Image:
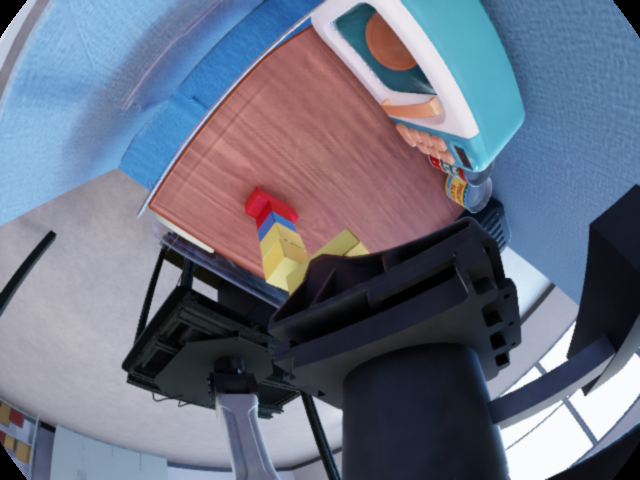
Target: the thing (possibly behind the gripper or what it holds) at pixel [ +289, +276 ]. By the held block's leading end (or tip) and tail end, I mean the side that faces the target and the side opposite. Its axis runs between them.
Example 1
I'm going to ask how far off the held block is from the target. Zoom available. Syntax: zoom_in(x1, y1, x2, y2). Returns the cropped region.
zoom_in(250, 140, 420, 310)
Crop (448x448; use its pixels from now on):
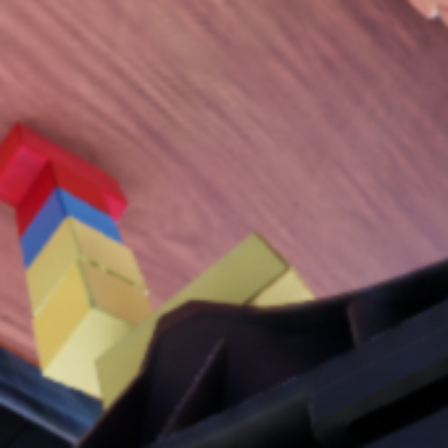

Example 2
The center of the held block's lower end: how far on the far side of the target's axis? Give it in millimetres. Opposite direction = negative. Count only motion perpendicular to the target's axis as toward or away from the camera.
-6.0

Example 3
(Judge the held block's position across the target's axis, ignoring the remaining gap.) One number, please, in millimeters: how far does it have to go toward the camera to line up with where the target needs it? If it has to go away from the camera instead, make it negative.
-6.0 mm

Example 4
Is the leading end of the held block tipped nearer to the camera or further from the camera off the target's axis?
further

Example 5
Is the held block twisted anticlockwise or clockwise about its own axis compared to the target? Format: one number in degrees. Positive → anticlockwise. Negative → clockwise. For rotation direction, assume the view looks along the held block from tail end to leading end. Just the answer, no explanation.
-17.3

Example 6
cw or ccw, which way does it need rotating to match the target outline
ccw

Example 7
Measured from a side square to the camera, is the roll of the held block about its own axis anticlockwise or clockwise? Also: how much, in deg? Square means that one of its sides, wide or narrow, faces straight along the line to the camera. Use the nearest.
anticlockwise, 12.2°
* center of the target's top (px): [104, 359]
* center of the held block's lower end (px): [202, 328]
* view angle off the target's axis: 41.3°
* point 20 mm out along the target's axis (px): [118, 402]
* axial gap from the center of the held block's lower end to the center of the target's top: 10.9 mm
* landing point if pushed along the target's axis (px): [191, 307]
